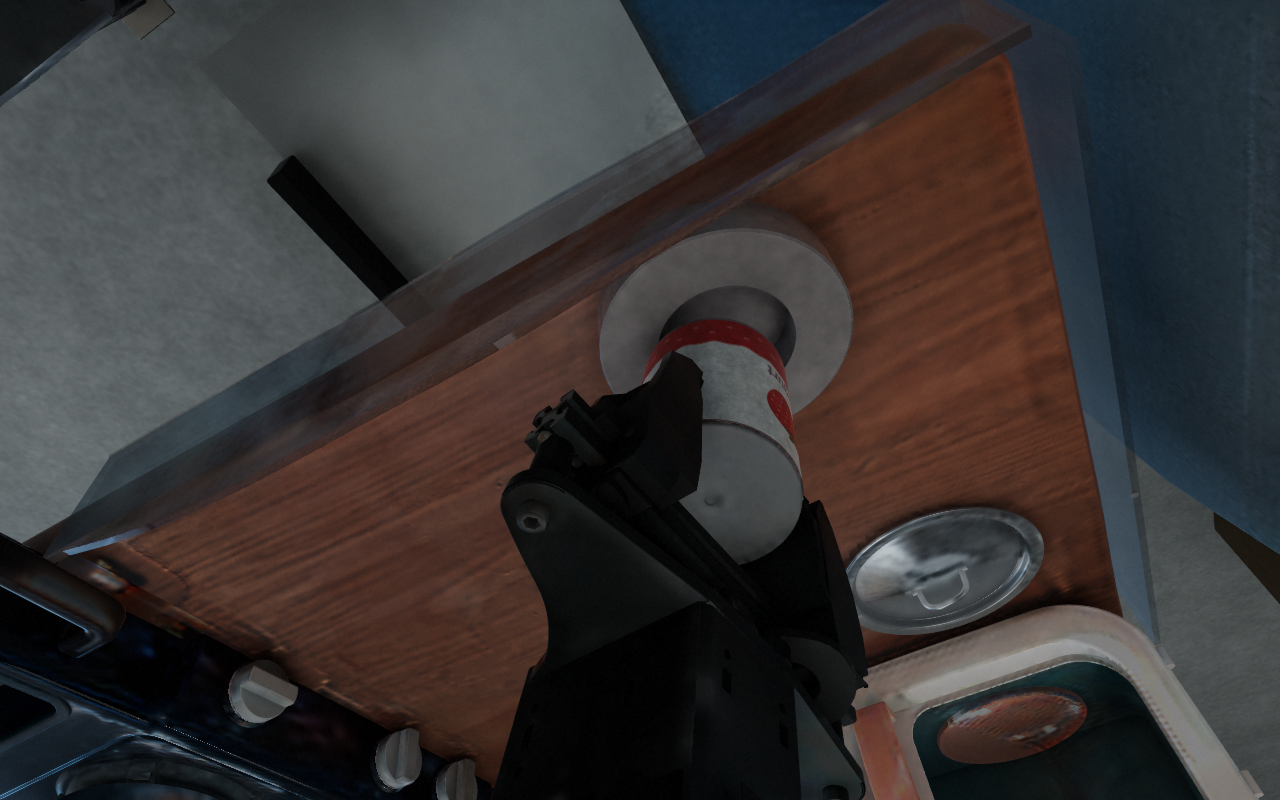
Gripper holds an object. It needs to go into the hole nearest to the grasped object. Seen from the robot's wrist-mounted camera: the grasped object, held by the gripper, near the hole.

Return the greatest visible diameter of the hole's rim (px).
140

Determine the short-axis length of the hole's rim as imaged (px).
110

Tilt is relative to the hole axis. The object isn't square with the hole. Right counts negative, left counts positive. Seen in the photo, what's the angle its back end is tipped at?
7°

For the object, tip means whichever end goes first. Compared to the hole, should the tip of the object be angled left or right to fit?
Left.

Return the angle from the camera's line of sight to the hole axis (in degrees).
37

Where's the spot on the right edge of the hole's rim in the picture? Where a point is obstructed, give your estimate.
(795, 327)

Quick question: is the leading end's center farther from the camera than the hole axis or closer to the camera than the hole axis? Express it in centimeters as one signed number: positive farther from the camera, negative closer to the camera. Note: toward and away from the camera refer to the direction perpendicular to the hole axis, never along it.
0.04

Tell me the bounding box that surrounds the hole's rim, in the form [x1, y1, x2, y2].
[657, 285, 795, 399]

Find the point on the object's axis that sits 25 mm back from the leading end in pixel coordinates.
(713, 423)

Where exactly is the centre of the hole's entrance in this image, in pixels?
(727, 345)

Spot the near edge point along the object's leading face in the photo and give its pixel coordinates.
(699, 318)

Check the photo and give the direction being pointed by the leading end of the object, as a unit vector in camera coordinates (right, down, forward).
[0.10, -0.51, 0.86]

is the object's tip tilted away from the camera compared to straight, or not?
yes

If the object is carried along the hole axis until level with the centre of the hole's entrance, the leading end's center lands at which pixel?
(707, 352)

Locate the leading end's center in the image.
(714, 380)

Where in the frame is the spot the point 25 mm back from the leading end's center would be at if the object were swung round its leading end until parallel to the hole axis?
(727, 434)
